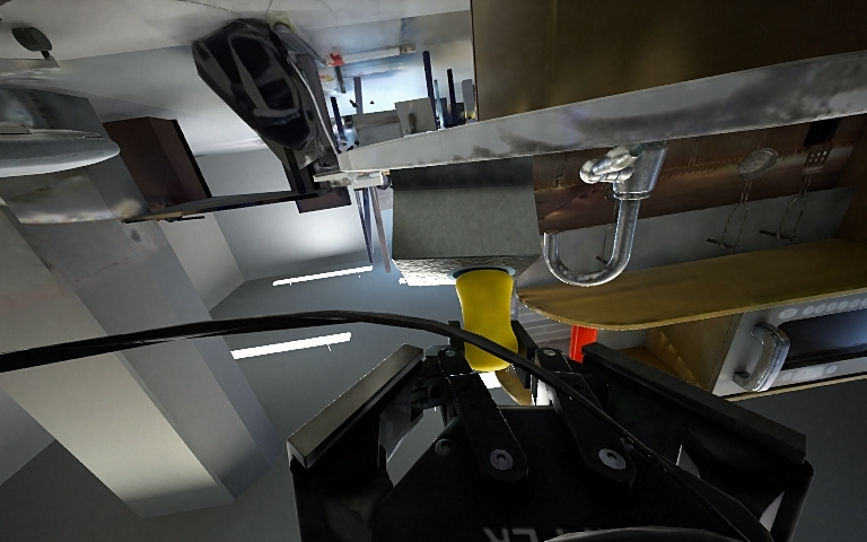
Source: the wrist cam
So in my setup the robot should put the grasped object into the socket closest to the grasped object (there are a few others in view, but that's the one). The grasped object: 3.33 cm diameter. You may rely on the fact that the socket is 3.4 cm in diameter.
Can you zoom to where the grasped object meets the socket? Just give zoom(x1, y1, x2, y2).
zoom(410, 240, 590, 420)
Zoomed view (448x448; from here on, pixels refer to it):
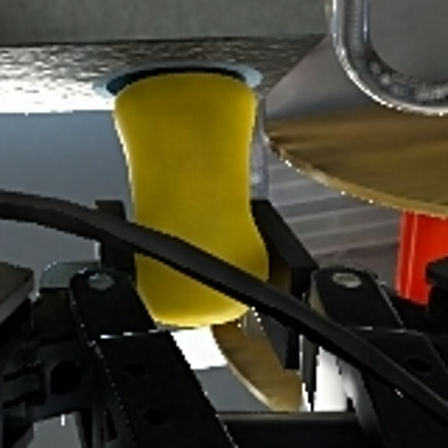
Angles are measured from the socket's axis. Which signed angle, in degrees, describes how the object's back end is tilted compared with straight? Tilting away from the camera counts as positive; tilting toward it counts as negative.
-5°
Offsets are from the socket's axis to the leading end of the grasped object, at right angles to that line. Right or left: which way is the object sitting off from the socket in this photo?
right
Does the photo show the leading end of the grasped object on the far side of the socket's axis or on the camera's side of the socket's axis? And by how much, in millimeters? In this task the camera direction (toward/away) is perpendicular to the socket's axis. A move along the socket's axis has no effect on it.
Can't tell exactly from this view: probably between 10 mm to the camera's side and 2 mm to the far side. I'd look again from closer, or from another side.
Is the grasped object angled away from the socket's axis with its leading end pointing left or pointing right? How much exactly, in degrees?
0°
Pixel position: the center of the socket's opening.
(174, 85)
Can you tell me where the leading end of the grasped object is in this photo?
(181, 94)
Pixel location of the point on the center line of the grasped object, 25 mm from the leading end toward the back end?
(188, 199)
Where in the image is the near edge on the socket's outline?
(172, 66)
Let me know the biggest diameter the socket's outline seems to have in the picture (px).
140
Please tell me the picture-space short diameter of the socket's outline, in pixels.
35
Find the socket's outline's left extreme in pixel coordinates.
(105, 89)
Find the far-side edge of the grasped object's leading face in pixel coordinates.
(182, 114)
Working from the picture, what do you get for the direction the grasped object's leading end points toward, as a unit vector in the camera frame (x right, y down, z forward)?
[0.00, -0.94, 0.35]
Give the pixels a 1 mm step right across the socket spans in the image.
4.1
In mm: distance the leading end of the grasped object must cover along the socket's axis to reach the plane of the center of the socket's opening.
3 mm
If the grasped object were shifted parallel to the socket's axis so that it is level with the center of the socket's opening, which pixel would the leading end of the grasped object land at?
(180, 81)
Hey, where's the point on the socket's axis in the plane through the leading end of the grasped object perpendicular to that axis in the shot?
(175, 98)
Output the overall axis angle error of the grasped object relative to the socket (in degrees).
5
